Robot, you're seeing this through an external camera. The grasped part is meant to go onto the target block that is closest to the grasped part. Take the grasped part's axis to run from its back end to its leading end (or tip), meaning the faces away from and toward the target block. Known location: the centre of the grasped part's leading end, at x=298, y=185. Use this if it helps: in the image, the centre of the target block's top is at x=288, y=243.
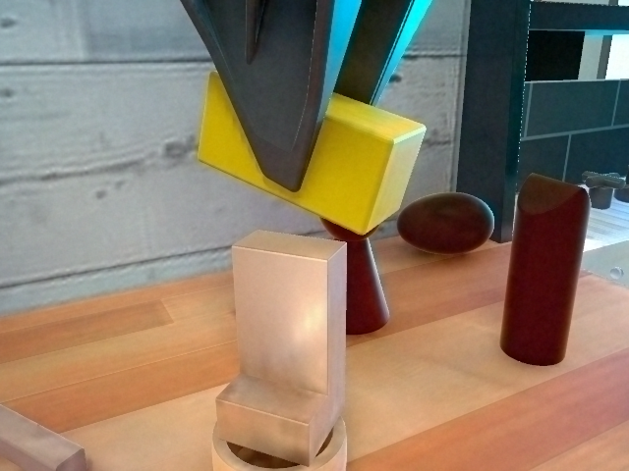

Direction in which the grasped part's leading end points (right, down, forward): [-0.23, 0.87, 0.44]

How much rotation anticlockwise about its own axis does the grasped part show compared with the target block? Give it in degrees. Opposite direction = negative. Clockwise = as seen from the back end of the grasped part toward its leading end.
-6
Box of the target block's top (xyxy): [229, 229, 346, 260]

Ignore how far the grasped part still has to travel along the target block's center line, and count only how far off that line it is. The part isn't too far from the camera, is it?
Yes, it is.

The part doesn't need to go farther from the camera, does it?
No, it doesn't.

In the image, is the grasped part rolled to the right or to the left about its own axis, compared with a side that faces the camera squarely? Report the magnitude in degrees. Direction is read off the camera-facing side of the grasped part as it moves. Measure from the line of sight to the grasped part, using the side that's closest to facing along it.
Left, 26°
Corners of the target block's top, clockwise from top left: x=229, y=245, x=255, y=229, x=346, y=241, x=327, y=260

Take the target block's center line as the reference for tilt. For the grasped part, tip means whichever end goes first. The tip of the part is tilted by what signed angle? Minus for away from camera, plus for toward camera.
-8°

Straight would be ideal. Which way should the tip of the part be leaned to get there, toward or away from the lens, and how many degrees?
Toward the lens, 8°
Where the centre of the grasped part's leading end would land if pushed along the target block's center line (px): x=298, y=220
